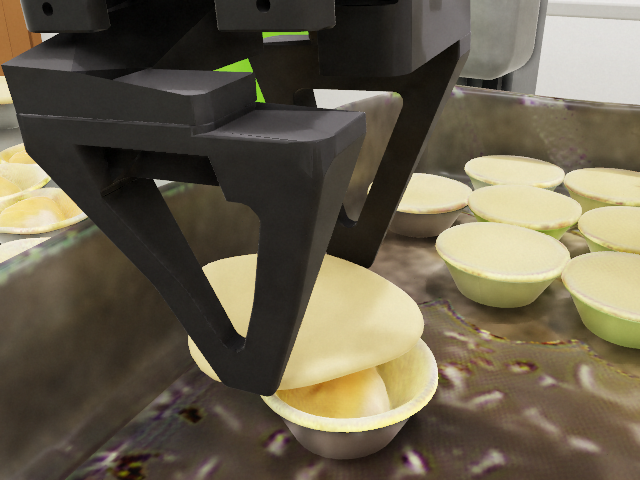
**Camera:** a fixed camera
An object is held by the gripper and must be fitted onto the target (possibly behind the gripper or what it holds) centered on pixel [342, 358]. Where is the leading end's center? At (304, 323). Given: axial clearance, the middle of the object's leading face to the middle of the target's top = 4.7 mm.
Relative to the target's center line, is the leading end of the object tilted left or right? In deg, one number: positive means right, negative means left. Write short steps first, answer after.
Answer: Leading end at (304, 323)
10 mm back along its center line: (301, 293)
If it were straight, that would be at (303, 293)
The difference has a component of 2.0 px left
At about 3.42 px/mm, that's 2.0 / 3.42 = 0.6 mm
Its tail end leans asin(0.6 / 10) = 3° that way, so its leading end points right
Final answer: 3
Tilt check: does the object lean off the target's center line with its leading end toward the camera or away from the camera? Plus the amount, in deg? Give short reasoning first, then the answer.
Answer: If it were straight, the object would be seen about 58° from end-on
It's seen about 58° from end-on
Its tail end leans 58 - 58 = 0°
Final answer: 0°
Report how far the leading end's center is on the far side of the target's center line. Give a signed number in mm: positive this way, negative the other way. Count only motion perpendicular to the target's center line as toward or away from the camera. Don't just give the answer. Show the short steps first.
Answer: Leading end at (304, 323), target at (342, 358)
Gap along the axis ≈ 4.7 mm
Pushed straight on, it lands at (304, 336)
Its miss has a component of 21.9 px away from the camera
Scale that way ≈ 1.94 px/mm
Offset = 21.9 / 1.94 = 11.3 mm
Final answer: 11.3
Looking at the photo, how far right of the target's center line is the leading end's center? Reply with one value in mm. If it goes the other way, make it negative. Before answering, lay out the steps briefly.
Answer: Leading end at (304, 323), target at (342, 358)
Gap along the axis ≈ 4.7 mm
Pushed straight on, it lands at (304, 336)
Its miss has a component of 38.5 px left
Scale that way ≈ 3.4 px/mm
Offset = 38.5 / 3.4 = 11.3 mm
Final answer: -11.3
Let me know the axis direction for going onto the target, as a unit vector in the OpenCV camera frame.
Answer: [0.00, 0.91, 0.42]
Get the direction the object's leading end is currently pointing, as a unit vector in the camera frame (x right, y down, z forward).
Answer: [0.06, 0.90, 0.42]
